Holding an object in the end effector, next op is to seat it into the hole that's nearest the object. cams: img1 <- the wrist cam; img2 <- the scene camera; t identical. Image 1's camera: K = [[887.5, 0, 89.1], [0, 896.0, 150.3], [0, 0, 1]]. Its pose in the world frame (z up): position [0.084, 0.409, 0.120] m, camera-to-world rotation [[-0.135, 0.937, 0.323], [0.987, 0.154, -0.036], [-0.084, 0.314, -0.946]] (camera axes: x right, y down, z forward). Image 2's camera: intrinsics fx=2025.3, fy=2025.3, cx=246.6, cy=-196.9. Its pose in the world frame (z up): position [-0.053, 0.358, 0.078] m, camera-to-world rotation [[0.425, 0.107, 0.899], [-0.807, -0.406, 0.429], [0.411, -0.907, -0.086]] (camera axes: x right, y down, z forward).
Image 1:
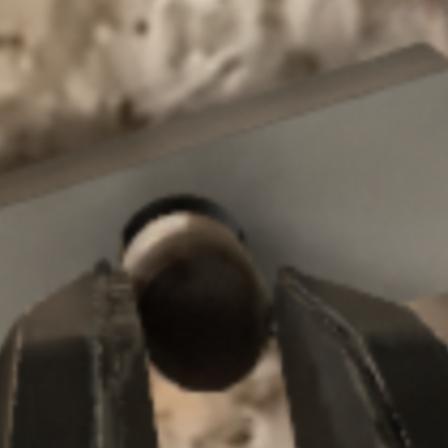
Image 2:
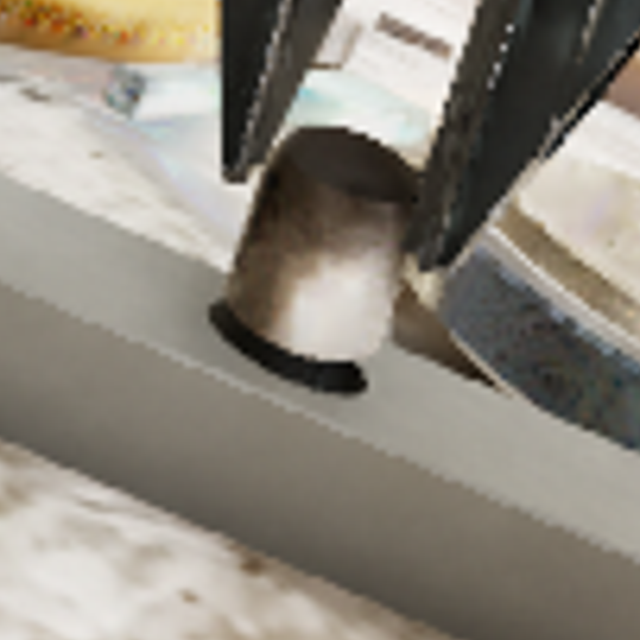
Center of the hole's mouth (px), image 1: x=184, y=261
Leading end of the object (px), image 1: x=186, y=280
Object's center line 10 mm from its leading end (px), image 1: x=194, y=304
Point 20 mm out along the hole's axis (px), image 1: x=187, y=341
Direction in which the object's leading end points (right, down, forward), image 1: [0.02, -0.14, 0.99]
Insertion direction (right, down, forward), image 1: [0.08, -0.31, 0.95]
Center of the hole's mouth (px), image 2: x=287, y=345
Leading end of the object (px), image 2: x=302, y=310
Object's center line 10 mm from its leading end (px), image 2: x=333, y=221
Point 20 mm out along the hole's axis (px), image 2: x=372, y=164
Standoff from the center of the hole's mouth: 0.4 cm
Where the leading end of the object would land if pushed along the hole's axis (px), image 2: x=287, y=342
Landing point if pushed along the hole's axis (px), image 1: x=186, y=267
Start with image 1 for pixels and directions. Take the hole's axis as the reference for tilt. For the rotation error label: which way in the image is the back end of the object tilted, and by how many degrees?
Right, 4°
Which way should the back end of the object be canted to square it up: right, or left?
It should be canted left.
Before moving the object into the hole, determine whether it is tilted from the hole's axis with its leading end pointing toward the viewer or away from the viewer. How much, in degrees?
10° away
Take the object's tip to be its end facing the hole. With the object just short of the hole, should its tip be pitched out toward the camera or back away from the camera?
Out toward the camera
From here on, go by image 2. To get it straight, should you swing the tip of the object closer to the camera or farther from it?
closer
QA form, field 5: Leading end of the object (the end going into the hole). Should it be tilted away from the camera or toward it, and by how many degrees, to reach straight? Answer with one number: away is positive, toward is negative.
-10°
